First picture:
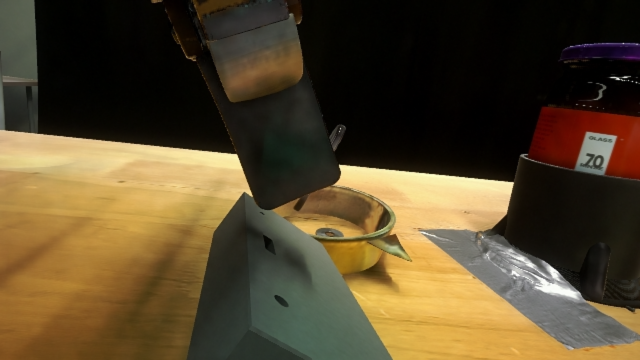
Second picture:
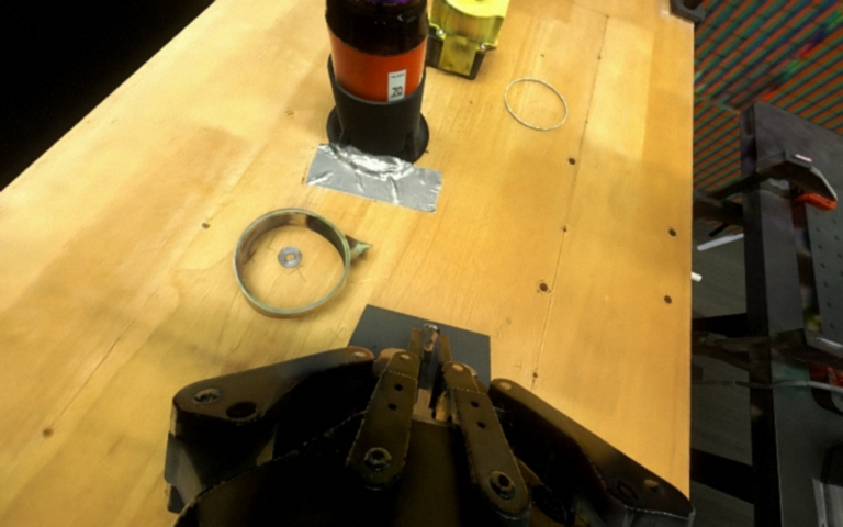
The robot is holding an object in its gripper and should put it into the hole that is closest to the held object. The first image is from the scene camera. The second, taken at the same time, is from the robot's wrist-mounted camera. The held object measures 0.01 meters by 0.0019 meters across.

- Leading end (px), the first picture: [294, 208]
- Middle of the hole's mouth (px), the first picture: [269, 244]
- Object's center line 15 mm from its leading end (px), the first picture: [322, 160]
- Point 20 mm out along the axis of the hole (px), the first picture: [313, 185]
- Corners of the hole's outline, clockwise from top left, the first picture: [262, 233], [272, 240], [276, 255], [265, 249]
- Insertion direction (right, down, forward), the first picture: [-0.60, 0.80, 0.02]
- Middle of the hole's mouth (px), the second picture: [421, 359]
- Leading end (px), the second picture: [424, 348]
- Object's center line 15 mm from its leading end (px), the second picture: [429, 336]
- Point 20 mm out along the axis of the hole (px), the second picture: [427, 340]
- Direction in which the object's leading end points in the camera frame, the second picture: [-0.15, 0.68, 0.72]
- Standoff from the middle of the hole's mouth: 12.0 mm
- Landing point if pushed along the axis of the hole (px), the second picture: [421, 359]
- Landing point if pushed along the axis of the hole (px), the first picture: [268, 244]
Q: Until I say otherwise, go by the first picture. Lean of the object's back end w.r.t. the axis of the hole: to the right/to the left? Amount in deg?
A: 7 degrees left
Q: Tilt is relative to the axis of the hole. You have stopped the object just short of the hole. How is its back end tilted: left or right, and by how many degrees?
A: Left, 7°
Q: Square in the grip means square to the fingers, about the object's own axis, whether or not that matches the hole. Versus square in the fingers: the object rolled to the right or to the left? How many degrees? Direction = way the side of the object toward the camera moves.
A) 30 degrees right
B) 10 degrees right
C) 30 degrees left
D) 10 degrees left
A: D
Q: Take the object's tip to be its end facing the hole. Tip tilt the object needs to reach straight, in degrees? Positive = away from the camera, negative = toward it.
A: -3°
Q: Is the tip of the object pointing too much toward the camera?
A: No
